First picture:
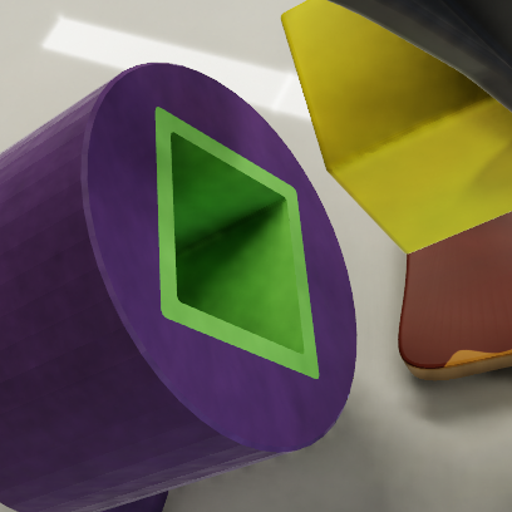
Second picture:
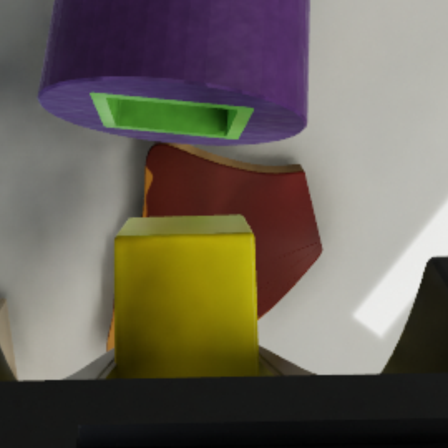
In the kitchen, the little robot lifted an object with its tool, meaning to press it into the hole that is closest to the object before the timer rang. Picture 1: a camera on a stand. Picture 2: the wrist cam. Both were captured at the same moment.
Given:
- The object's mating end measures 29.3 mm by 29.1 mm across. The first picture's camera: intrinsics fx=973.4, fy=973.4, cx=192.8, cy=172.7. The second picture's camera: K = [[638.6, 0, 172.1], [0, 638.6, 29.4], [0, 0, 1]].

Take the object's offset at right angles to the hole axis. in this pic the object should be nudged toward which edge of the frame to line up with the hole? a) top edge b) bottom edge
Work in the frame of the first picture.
b

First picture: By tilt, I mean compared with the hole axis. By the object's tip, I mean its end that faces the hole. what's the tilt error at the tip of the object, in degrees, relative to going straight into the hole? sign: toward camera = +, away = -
+14°

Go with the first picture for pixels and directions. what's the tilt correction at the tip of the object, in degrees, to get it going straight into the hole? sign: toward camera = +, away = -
-14°

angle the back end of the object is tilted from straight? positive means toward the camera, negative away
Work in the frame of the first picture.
-14°

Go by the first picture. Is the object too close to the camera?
Yes.
